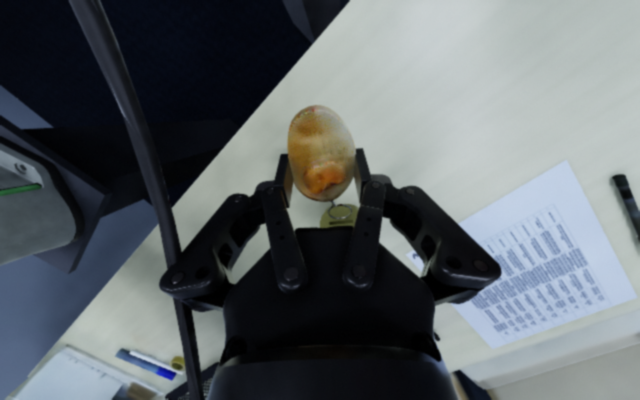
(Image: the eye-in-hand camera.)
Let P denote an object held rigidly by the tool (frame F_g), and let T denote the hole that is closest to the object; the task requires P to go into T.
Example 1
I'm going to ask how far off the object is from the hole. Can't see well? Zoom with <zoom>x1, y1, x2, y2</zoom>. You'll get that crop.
<zoom>290, 140, 400, 250</zoom>
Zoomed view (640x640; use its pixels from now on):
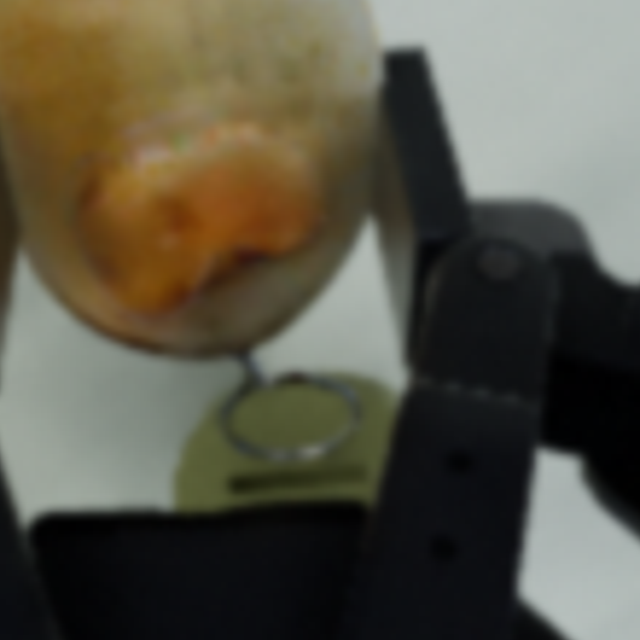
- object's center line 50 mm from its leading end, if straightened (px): [267, 284]
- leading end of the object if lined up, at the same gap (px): [293, 447]
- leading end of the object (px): [295, 458]
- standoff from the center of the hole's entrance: 11.5 mm
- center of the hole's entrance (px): [298, 479]
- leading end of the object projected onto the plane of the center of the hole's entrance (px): [300, 489]
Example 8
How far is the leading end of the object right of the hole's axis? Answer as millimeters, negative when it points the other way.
0.1
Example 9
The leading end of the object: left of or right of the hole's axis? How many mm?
right, 0.1 mm
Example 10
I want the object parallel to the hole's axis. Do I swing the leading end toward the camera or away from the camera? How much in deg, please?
0°
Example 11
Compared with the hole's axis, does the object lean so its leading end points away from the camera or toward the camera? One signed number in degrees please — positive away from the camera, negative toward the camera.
0
